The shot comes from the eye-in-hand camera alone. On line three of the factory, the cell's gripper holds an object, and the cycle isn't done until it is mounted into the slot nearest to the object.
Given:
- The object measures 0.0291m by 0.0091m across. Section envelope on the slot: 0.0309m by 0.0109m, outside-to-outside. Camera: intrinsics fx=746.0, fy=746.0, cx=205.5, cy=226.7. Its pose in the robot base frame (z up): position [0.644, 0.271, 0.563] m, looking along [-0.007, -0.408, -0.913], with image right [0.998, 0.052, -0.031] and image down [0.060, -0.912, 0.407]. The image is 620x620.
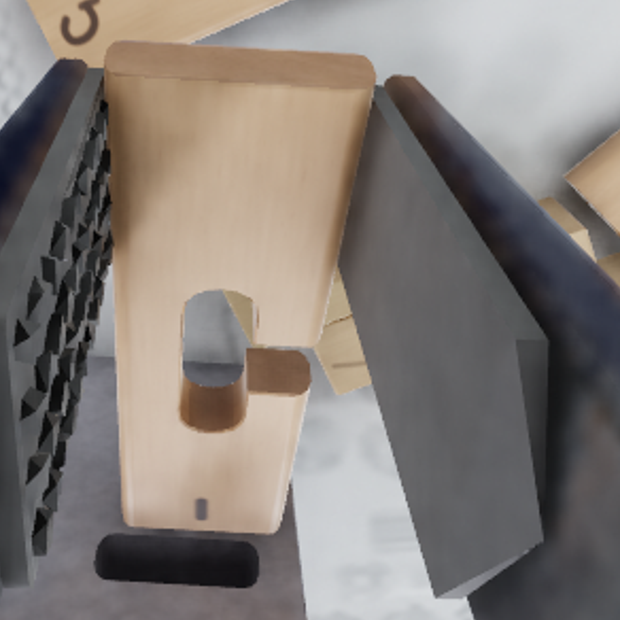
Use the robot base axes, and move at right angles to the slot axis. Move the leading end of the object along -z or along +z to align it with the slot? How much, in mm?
+z, 2 mm
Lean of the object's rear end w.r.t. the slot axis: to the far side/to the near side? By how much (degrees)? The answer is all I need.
near side, 15°
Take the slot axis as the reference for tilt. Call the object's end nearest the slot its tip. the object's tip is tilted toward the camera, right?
no
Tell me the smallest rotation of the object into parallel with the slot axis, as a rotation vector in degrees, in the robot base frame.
[-15, 0, 0]
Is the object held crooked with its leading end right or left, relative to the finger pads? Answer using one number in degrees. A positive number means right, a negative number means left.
0
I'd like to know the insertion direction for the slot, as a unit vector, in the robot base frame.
[0.00, -1.00, 0.00]
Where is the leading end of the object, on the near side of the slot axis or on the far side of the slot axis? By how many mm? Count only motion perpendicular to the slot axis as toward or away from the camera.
far side, 2 mm
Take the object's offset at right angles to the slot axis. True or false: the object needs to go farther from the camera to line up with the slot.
False
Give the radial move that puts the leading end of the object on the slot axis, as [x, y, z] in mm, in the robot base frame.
[-4.0, 0.0, 1.9]
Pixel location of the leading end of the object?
(202, 508)
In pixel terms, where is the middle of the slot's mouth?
(177, 559)
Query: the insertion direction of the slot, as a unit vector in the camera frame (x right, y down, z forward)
[-0.05, 0.91, 0.41]
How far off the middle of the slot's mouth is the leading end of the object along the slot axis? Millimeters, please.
11 mm
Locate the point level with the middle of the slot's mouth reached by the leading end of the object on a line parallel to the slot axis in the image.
(199, 553)
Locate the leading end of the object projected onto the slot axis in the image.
(179, 515)
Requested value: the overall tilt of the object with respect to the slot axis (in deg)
15°
